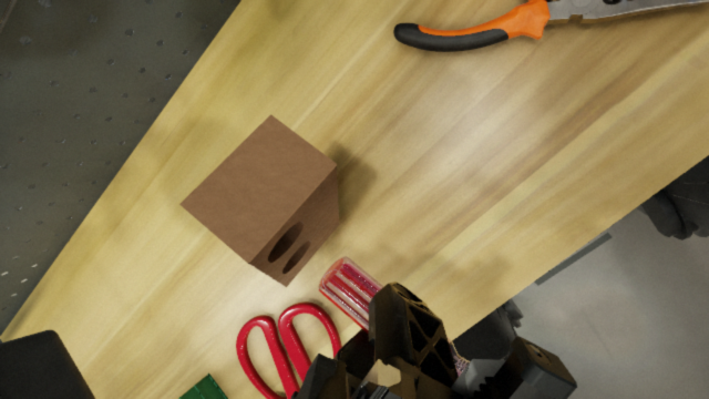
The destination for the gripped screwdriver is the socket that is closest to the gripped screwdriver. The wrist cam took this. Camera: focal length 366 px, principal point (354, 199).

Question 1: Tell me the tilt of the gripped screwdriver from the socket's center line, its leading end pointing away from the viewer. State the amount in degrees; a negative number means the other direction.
7
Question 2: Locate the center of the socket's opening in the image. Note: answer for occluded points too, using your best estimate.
(286, 241)
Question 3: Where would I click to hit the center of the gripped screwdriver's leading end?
(330, 271)
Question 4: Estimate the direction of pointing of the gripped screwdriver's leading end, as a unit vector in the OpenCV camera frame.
[-0.77, -0.56, 0.30]
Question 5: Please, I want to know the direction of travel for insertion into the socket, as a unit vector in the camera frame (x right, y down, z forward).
[-0.78, -0.60, 0.18]
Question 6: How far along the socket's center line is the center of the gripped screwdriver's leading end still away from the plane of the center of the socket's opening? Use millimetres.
27.1 mm
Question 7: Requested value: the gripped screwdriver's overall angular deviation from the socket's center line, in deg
7 deg
